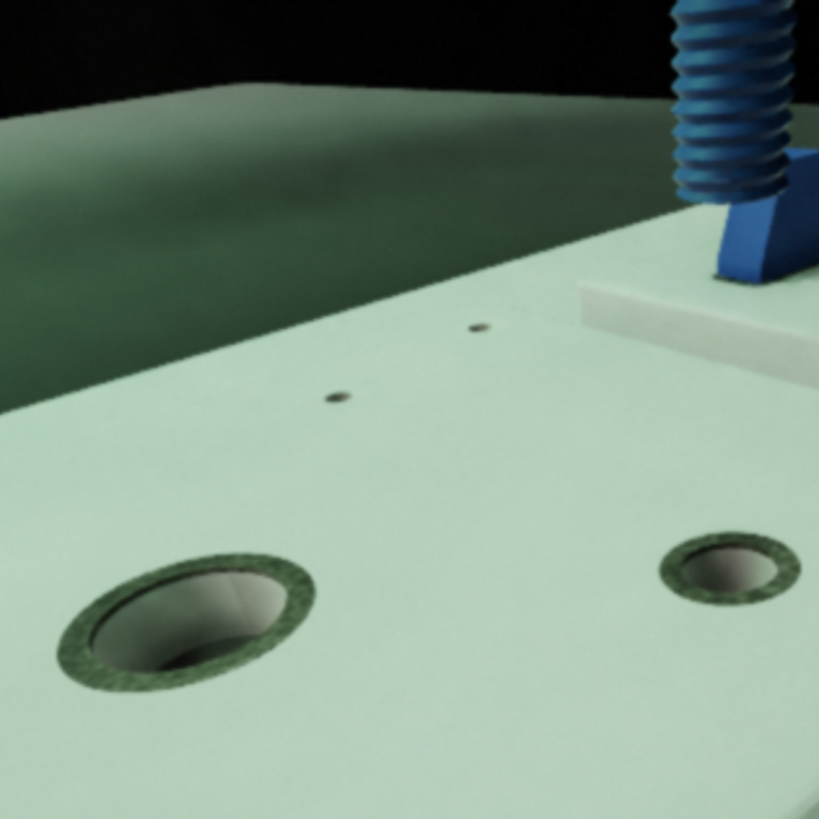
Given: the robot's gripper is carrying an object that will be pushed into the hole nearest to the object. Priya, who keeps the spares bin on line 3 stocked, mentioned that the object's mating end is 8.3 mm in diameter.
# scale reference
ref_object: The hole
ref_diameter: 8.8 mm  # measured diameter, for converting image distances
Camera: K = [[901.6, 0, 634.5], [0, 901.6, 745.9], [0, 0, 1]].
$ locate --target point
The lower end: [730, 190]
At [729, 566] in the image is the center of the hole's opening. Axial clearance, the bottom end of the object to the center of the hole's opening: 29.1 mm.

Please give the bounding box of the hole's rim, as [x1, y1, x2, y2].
[681, 542, 778, 592]

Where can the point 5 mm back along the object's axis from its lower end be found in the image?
[731, 105]

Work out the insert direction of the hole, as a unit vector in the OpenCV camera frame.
[0.07, 0.74, 0.66]

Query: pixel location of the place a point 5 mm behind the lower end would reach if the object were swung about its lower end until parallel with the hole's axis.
[731, 105]

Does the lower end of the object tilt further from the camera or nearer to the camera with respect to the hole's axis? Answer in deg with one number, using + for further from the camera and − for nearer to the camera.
1

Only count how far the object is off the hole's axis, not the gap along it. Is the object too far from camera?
Yes

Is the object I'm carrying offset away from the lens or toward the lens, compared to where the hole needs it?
It's offset away from the lens.
